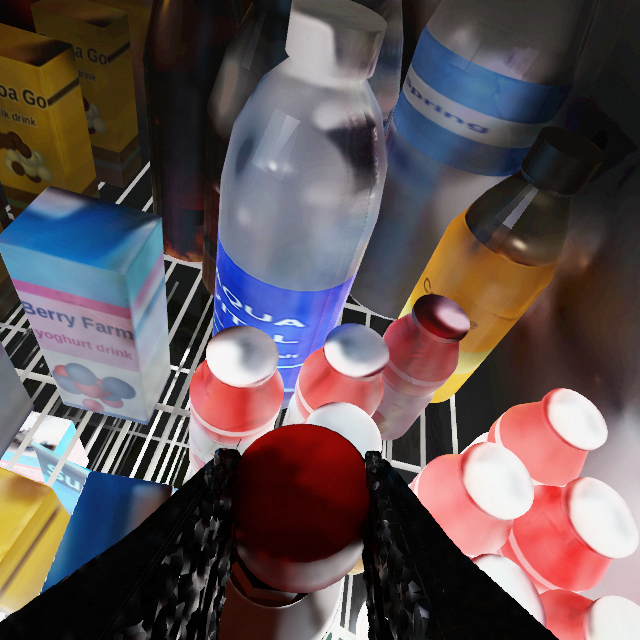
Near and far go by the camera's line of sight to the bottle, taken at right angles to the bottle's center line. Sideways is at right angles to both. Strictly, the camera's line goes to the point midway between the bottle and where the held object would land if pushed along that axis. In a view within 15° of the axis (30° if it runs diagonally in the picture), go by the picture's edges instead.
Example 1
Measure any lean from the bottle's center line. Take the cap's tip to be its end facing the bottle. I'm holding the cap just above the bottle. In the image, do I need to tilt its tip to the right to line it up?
No
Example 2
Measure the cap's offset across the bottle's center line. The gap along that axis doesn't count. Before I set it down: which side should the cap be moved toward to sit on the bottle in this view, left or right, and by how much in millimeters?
Left, 2 millimeters
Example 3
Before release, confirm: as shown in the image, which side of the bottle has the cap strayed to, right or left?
Right
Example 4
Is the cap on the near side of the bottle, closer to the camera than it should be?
No
